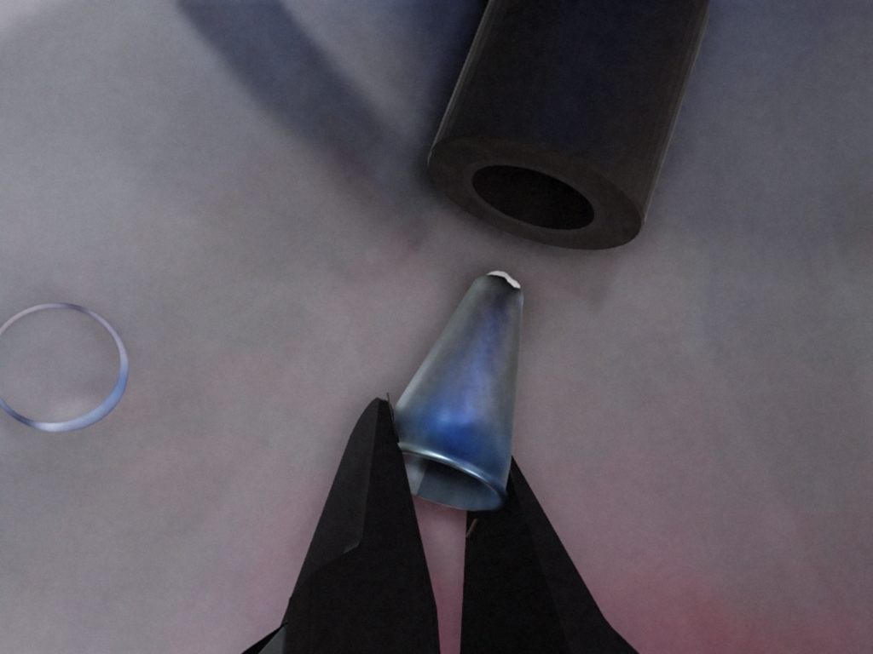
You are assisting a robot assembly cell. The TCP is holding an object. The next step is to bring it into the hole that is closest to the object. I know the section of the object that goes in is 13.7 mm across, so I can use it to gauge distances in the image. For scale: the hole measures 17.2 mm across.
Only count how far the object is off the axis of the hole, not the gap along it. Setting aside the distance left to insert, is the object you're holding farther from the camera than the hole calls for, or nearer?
Farther

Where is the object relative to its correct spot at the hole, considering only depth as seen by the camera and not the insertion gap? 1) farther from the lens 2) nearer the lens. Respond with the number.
1

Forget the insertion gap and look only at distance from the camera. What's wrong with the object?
Too far from the camera.

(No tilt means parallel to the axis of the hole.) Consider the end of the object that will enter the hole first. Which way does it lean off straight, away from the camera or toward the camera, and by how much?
Away from the camera, 13°

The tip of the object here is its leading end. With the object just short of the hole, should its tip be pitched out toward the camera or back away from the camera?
Out toward the camera
